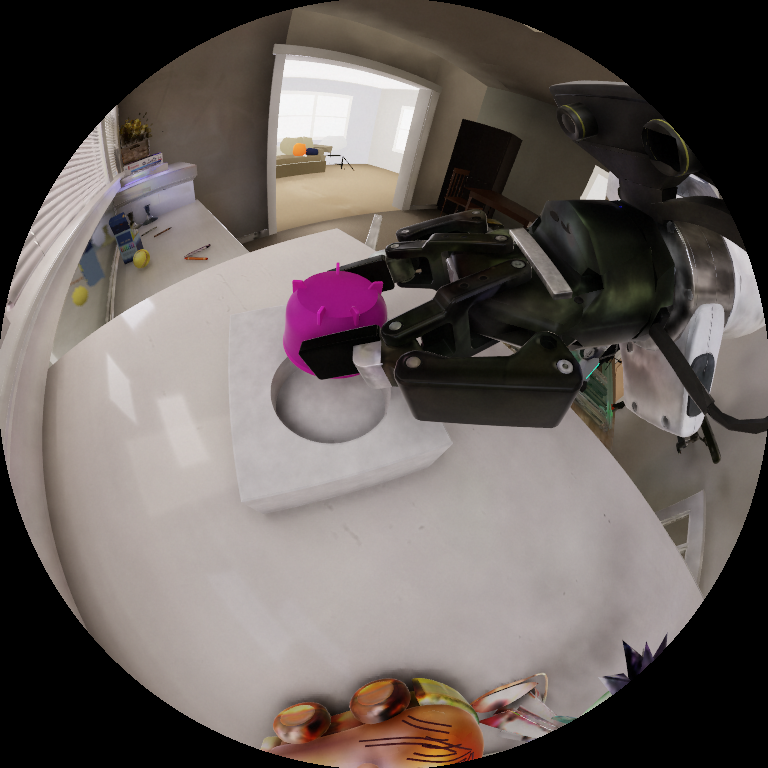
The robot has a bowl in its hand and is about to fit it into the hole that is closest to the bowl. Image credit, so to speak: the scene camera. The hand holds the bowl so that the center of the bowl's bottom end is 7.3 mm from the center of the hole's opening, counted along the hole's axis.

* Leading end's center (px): (335, 336)
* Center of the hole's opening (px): (330, 386)
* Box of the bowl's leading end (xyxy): [283, 304, 387, 379]
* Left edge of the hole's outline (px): (271, 384)
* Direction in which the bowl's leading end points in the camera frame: [-0.16, 0.57, 0.80]
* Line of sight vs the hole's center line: 34°
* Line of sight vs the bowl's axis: 45°

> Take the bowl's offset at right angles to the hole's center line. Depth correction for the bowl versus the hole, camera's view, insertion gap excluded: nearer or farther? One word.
nearer

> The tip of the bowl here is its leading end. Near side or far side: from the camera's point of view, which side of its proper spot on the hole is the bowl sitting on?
Far side

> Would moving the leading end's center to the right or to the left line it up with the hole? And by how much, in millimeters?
Left, 1.5 mm

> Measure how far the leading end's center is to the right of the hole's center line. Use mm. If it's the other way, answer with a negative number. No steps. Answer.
1.5
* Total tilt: 1°
